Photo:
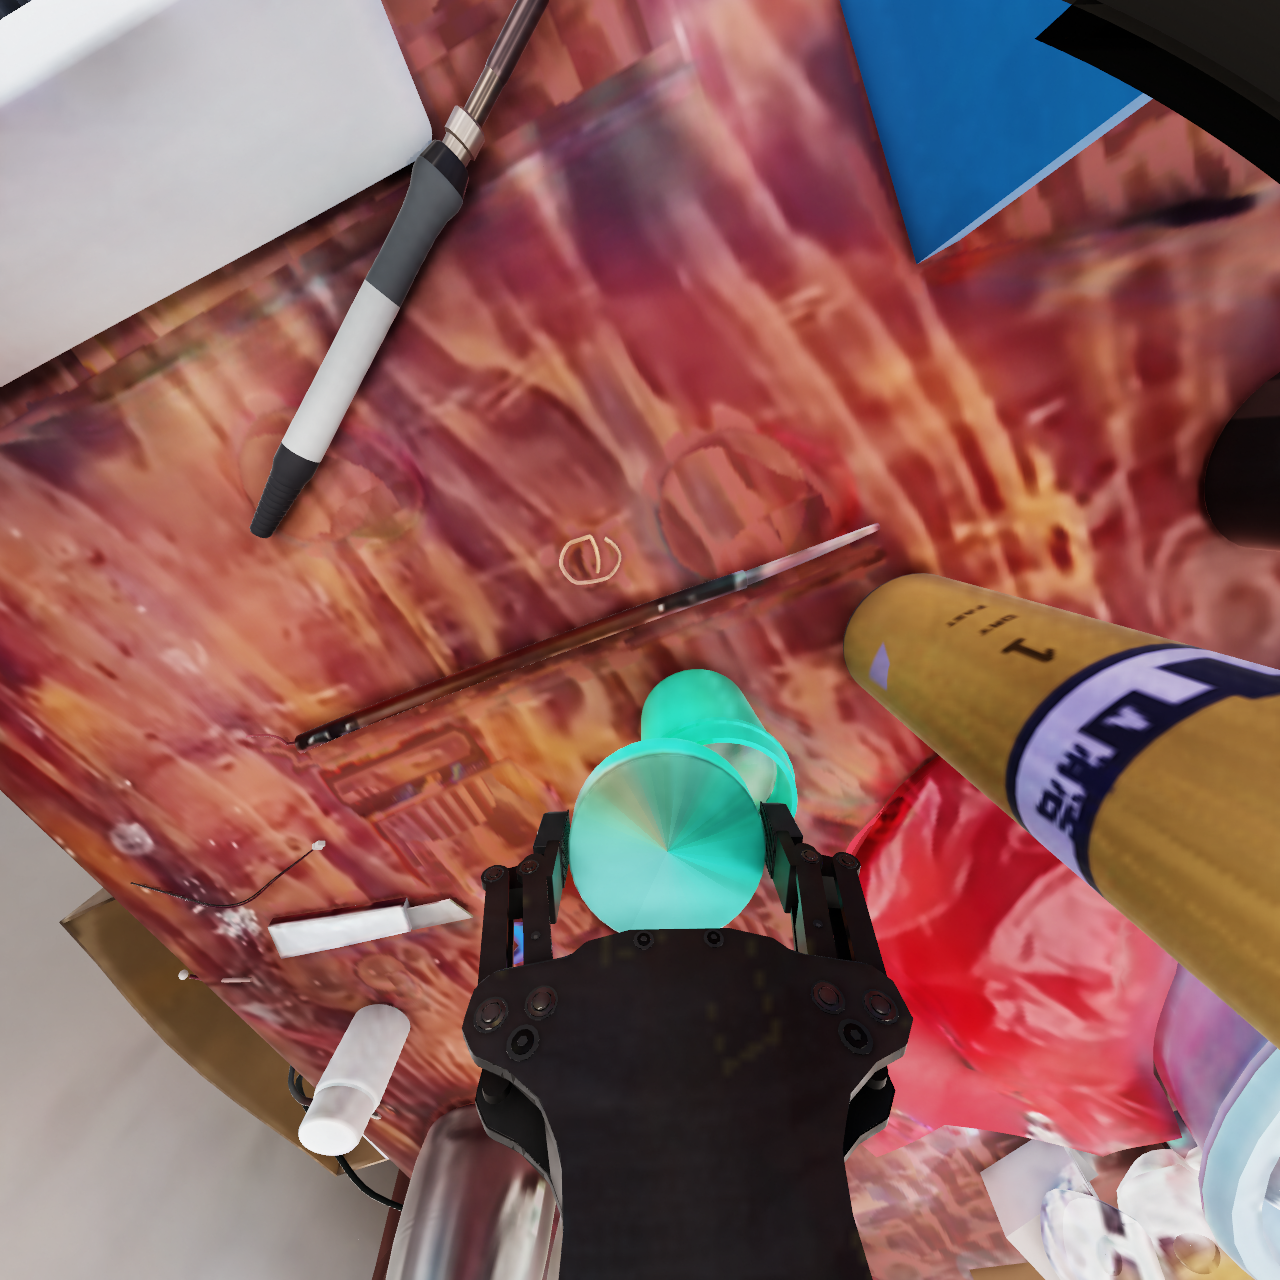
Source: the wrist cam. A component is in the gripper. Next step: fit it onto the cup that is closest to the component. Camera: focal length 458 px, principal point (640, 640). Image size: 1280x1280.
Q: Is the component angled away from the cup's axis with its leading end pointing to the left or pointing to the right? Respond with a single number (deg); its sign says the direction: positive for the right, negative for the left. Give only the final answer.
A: -2
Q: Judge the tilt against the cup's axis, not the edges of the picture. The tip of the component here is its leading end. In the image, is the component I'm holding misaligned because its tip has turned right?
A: No
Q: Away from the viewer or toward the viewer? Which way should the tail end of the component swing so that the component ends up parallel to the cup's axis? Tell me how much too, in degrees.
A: 14° away
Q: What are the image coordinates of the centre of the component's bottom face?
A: (664, 828)
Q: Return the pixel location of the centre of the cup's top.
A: (719, 807)
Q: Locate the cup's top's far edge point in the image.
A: (729, 869)
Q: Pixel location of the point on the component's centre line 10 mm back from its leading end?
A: (666, 842)
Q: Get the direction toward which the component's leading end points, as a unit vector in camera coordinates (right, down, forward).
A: [-0.01, -0.07, 1.00]
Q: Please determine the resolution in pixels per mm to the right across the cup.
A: 2.7
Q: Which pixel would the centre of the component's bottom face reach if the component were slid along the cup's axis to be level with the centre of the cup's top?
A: (662, 810)
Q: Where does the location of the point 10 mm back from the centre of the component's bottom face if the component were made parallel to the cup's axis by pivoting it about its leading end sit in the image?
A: (666, 849)
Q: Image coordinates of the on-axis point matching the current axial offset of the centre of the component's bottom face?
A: (723, 824)
